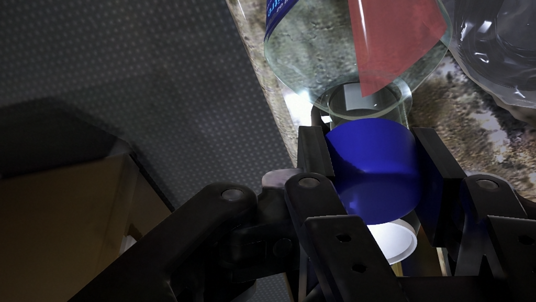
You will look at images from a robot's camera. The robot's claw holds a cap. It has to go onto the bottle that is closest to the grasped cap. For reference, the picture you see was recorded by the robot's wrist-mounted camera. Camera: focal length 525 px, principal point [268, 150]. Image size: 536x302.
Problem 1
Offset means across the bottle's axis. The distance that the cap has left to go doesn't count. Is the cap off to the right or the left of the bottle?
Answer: It's off to the left.

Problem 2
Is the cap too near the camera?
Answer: Yes

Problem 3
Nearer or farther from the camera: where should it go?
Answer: farther
